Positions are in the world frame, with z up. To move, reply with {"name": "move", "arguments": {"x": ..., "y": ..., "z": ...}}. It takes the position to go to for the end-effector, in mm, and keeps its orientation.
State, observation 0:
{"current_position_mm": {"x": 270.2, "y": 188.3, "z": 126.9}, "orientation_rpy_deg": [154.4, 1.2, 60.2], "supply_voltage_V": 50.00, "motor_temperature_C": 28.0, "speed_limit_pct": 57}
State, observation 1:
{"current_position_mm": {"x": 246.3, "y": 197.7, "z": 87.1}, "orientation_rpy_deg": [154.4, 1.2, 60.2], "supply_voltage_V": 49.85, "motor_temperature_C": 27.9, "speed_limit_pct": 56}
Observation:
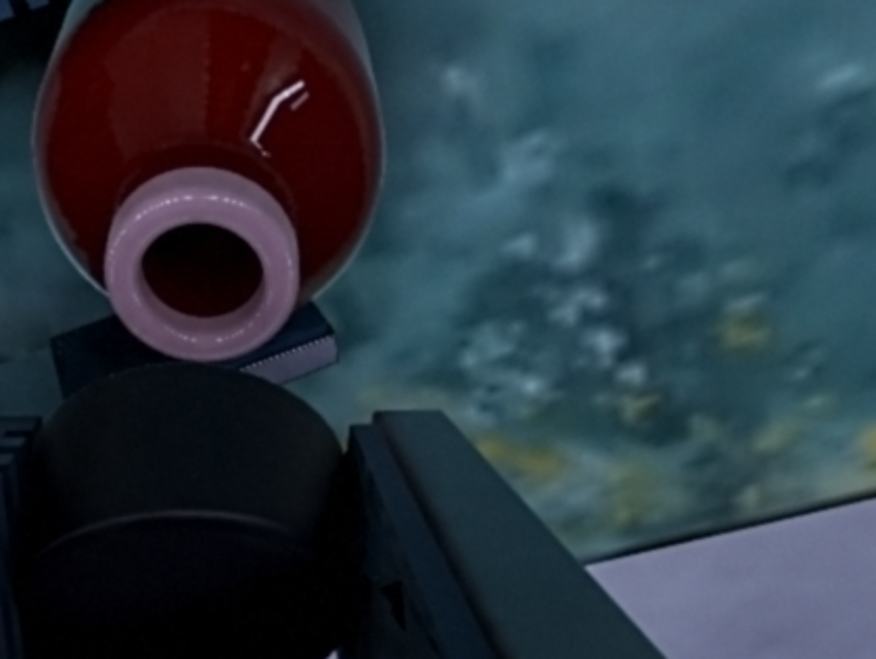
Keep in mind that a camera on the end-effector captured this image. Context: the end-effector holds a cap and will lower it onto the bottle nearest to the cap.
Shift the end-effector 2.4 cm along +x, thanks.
{"name": "move", "arguments": {"x": 270.3, "y": 197.7, "z": 87.1}}
